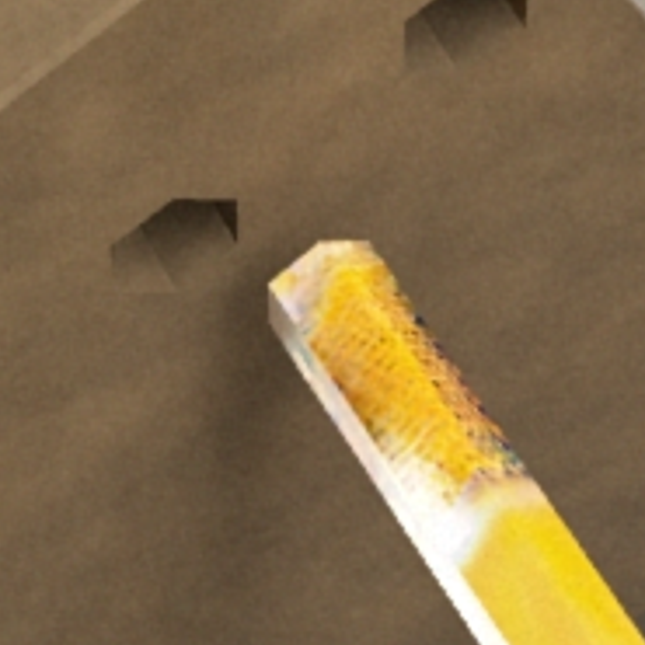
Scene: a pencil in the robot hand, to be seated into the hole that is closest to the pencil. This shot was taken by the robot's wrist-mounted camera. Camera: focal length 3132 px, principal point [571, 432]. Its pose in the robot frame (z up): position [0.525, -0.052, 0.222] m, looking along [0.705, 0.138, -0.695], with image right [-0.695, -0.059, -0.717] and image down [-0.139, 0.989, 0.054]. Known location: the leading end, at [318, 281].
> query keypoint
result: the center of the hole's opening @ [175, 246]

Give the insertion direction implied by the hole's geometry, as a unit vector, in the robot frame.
[0.74, -0.67, 0.00]
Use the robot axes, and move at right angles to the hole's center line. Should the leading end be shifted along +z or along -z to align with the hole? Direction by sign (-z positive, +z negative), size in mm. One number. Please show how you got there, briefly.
Move right ≈ -6.7 mm, along [-0.48, -0.54, -0.69]
Move farther from the camera ≈ -0.6 mm, along [0.46, 0.51, -0.73]
z: -6.7 × -0.69 + -0.6 × -0.73 = 5.1 mm
Answer: -5.1
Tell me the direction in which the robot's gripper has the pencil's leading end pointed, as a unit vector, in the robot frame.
[0.77, -0.63, 0.02]
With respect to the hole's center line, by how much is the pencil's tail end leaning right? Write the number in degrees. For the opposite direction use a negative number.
+3
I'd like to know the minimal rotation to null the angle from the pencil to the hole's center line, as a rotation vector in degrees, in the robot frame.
[1, 1, -2]
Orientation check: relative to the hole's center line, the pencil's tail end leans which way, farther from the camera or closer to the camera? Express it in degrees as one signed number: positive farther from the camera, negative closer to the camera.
-1
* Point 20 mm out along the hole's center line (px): [315, 490]
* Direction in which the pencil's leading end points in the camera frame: [-0.51, -0.73, 0.44]
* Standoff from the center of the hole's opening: 7.1 mm
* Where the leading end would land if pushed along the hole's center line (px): [269, 198]
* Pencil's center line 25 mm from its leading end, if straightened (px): [505, 595]
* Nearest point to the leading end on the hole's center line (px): [223, 330]
